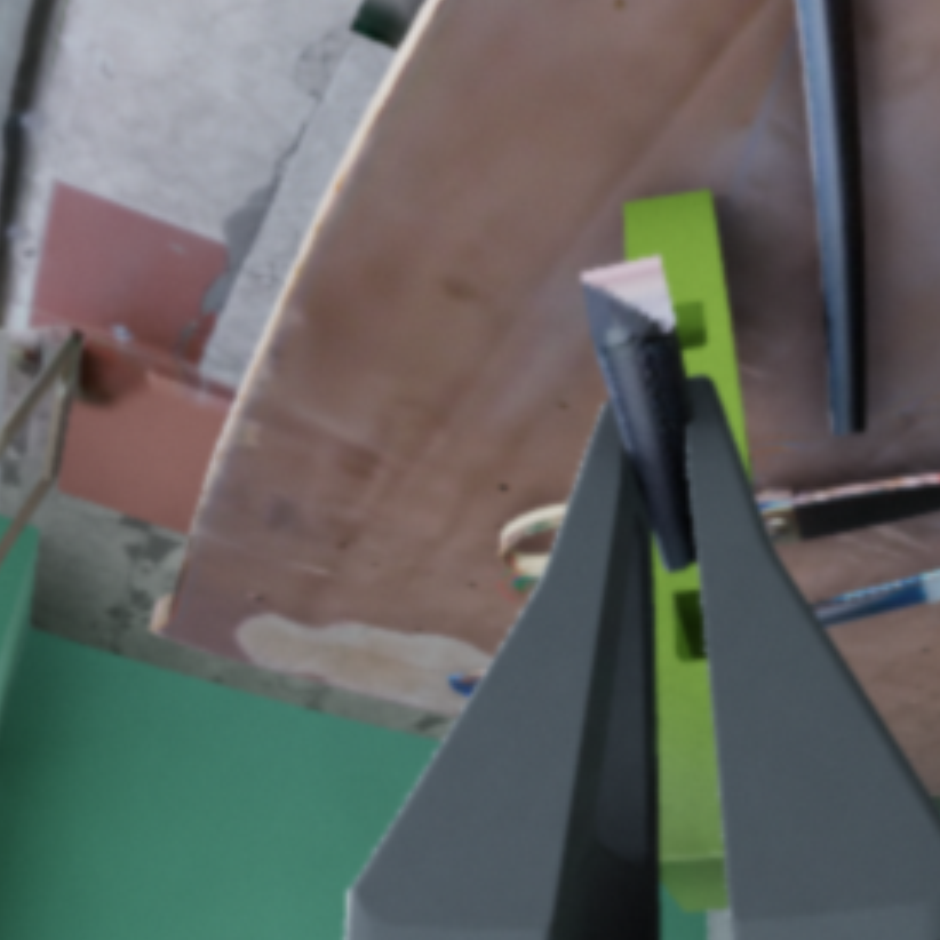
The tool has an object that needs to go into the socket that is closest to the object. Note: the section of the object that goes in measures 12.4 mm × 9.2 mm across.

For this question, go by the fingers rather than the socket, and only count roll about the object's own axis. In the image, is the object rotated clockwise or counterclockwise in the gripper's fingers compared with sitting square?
counterclockwise
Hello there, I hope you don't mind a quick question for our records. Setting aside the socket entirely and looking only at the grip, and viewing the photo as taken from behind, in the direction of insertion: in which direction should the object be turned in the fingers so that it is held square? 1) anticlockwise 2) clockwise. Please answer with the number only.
2
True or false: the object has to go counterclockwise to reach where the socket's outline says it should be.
False.
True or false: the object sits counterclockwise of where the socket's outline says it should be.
True.
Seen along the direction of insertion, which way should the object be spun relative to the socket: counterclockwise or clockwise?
It should be spun clockwise.
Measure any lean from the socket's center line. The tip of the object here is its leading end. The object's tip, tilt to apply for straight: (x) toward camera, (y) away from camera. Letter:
x
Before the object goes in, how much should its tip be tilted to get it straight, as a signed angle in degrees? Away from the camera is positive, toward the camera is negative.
-2°
